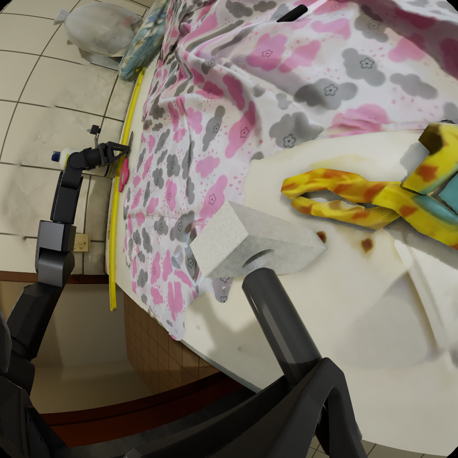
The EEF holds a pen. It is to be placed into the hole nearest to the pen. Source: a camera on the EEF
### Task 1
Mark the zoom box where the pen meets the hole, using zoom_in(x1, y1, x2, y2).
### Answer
zoom_in(200, 210, 400, 410)
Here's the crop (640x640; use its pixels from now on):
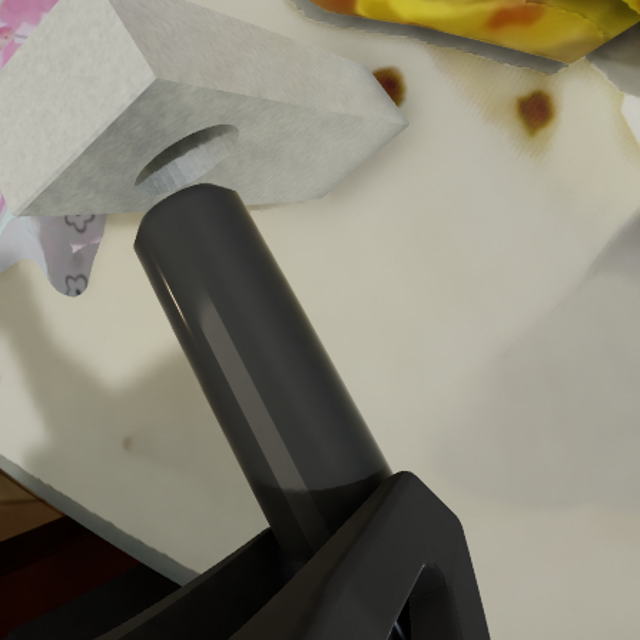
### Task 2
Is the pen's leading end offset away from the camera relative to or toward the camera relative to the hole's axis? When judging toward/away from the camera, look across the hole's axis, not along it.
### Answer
toward
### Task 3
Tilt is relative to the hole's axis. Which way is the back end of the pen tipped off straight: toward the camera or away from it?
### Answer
The back end is tipped toward the camera.
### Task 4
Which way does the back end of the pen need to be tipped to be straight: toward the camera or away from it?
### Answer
The back end needs to be tipped away from the camera.
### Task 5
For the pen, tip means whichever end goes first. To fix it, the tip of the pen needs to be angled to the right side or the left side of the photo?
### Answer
It needs to be angled to the left side.
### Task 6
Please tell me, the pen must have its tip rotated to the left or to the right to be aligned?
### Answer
To the left.
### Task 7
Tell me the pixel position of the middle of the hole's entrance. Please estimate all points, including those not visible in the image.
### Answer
[187, 161]
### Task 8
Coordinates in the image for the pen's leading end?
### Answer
[179, 207]
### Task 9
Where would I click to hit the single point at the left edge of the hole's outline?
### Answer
[135, 191]
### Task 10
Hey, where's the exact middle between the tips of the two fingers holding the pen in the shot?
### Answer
[361, 525]
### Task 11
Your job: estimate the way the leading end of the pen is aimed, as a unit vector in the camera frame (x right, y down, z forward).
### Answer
[-0.38, -0.73, 0.56]
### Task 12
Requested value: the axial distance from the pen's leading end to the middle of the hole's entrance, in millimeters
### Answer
7.6 mm
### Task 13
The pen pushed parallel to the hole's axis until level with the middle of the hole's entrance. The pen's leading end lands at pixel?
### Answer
[157, 170]
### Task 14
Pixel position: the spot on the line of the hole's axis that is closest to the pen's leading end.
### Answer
[208, 197]
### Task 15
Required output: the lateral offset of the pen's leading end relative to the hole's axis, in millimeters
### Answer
6.2 mm
